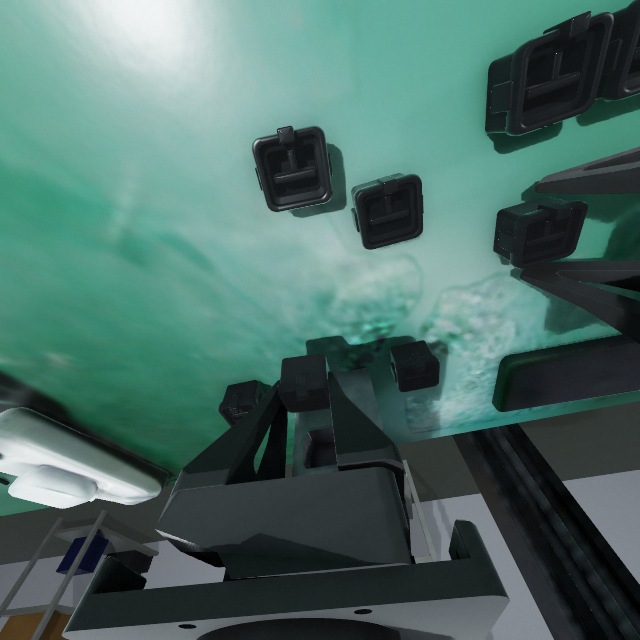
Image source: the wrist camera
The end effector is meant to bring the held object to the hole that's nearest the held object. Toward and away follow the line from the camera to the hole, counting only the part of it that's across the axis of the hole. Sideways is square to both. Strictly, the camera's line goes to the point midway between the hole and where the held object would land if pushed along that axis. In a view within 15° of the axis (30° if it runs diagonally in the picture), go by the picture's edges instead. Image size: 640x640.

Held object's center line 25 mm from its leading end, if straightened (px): [300, 368]
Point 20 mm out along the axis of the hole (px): [320, 428]
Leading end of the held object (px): [311, 394]
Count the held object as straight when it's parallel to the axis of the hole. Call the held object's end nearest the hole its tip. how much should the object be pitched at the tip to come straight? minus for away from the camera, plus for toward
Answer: +13°
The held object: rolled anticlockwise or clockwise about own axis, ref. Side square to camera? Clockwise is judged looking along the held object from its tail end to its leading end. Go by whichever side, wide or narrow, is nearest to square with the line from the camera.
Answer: Clockwise
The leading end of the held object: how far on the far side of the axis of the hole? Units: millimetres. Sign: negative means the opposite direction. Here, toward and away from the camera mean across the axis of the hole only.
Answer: 21.1
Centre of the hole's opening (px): [328, 445]
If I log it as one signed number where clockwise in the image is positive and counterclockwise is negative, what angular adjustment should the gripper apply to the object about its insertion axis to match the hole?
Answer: -2°
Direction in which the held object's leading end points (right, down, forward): [0.17, 0.66, 0.73]
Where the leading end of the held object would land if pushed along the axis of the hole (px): [321, 417]
